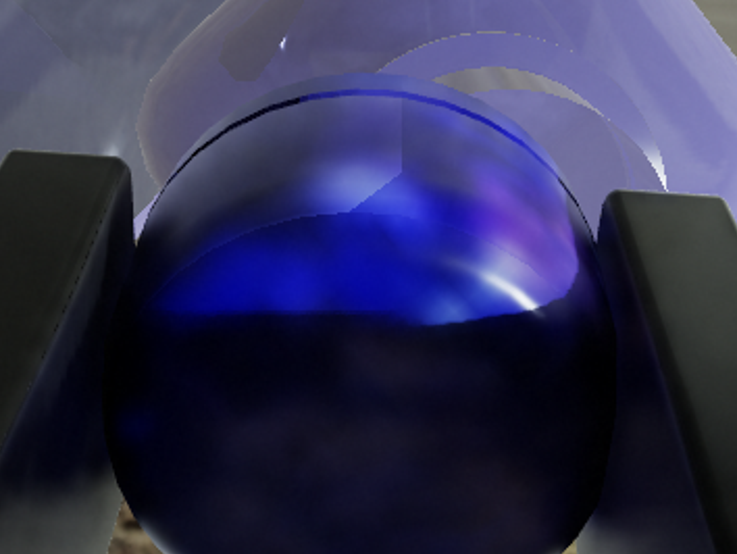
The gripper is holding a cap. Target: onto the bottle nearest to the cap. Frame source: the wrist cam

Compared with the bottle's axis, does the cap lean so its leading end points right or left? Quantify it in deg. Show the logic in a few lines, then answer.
Leading end at (369, 288)
10 mm back along its center line: (365, 366)
If it were straight, that would be at (366, 330)
The difference has a component of 1.4 px left
At about 16.44 px/mm, that's 1.4 / 16.44 = 0.1 mm
Its back end leans asin(0.1 / 10) = 1° that way, so its leading end points right
Answer: right, 1 deg
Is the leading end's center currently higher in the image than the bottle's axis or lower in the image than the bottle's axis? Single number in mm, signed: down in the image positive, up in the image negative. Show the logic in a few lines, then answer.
Leading end at (369, 288), bottle at (506, 263)
Gap along the axis ≈ 8.9 mm
Pushed straight on, it lands at (371, 257)
Its miss has a component of 7.0 px up in the image
Scale that way ≈ 12.99 px/mm
Offset = 7.0 / 12.99 = 0.5 mm
Answer: -0.5
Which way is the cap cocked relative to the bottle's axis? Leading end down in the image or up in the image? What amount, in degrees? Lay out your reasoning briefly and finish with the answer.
Leading end at (369, 288)
10 mm back along its center line: (365, 366)
If it were straight, that would be at (366, 330)
The difference has a component of 36.8 px down in the image
At about 15.67 px/mm, that's 36.8 / 15.67 = 2.3 mm
Its back end leans asin(2.3 / 10) = 13° that way, so its leading end points up in the image
Answer: up, 13 deg
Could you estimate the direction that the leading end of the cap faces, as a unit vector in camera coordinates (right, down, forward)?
[-0.01, -0.49, 0.87]
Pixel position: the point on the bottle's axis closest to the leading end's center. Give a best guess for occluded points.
(517, 295)
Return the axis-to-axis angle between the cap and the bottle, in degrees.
14 deg
